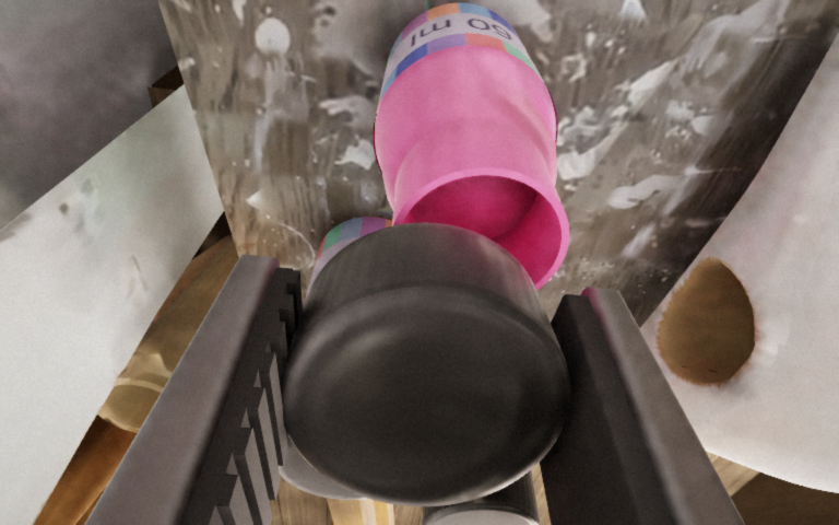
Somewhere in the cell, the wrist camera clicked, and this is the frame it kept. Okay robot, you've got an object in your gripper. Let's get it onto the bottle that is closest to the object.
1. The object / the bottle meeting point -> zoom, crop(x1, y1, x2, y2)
crop(170, 95, 600, 525)
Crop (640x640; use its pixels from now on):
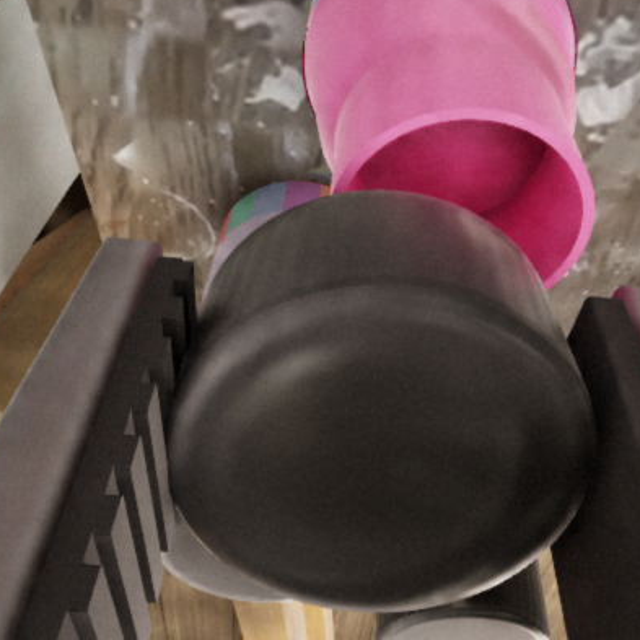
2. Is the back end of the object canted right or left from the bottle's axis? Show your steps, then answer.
Leading end at x=376, y=349
10 mm back along its center line: x=378, y=416
If it were straight, that would be at x=375, y=432
The difference has a component of 4.8 px right
At about 11.14 px/mm, that's 4.8 / 11.14 = 0.4 mm
Its back end leans asin(0.4 / 10) = 2° that way, so its leading end points left
Answer: Right
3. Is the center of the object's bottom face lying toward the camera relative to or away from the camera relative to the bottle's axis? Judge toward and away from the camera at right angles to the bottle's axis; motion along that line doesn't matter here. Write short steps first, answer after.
Leading end at x=376, y=349, bottle at x=459, y=226
Gap along the axis ≈ 10.6 mm
Pushed straight on, it lands at x=377, y=280
Its miss has a component of 48.5 px away from the camera
Scale that way ≈ 6.99 px/mm
Offset = 48.5 / 6.99 = 6.9 mm
Answer: Away
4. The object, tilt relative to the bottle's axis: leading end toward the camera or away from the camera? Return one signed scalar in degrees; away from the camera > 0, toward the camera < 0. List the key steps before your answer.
If it were straight, the object would be seen about 48° from end-on
It's seen about 36° from end-on
Its back end leans 48 - 36 = 12° toward the camera, so its leading end points away from the camera
Answer: 12
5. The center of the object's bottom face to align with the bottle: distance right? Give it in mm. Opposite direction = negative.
9.4
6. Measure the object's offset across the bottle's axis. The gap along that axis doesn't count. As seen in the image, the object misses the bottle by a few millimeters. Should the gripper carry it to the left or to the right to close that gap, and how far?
To the right, 9.4 mm
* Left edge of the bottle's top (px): x=327, y=234
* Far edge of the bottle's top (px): x=460, y=320
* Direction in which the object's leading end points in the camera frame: [-0.01, -0.46, 0.89]
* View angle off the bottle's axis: 38 deg
